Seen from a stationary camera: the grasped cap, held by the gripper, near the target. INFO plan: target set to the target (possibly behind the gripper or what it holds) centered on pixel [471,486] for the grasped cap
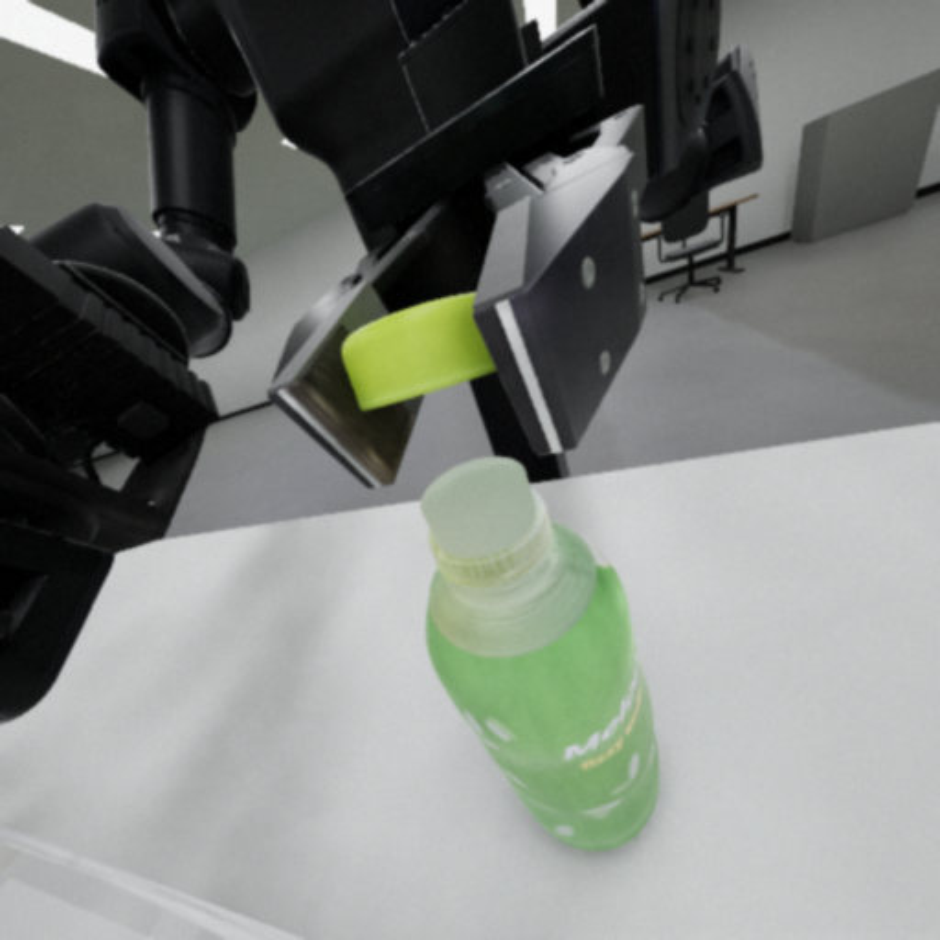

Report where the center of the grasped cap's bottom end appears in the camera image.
(442, 385)

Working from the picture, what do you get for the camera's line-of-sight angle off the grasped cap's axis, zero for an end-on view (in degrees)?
88

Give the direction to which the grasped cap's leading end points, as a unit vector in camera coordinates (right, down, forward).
[0.28, 0.92, 0.29]

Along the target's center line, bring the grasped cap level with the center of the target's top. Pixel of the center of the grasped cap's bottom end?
(483, 493)

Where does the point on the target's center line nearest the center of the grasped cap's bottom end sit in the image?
(430, 383)

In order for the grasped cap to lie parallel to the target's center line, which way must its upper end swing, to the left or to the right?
left

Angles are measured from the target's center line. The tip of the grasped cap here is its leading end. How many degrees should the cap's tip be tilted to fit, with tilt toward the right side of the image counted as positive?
4°

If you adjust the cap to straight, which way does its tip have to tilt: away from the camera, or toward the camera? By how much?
Away from the camera, 12 degrees

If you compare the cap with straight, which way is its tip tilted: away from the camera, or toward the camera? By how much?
Toward the camera, 12 degrees

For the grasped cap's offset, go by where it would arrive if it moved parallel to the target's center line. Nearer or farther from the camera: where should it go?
farther

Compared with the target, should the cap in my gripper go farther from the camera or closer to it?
It should go farther from the camera.

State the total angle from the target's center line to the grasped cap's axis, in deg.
12
